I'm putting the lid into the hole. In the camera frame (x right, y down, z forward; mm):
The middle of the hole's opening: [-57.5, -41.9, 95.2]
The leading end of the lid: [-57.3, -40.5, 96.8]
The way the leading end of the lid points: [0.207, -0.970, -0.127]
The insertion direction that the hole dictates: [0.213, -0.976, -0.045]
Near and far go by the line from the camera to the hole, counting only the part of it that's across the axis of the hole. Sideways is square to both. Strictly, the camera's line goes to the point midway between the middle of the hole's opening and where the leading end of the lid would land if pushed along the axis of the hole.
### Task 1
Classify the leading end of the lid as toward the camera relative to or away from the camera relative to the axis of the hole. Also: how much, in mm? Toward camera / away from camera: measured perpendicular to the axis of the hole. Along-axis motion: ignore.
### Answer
1 mm away
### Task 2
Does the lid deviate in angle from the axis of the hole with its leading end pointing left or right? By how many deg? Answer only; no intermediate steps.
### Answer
3° left
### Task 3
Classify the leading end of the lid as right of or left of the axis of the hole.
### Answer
Right
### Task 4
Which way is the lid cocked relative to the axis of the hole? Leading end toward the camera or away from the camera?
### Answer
Toward
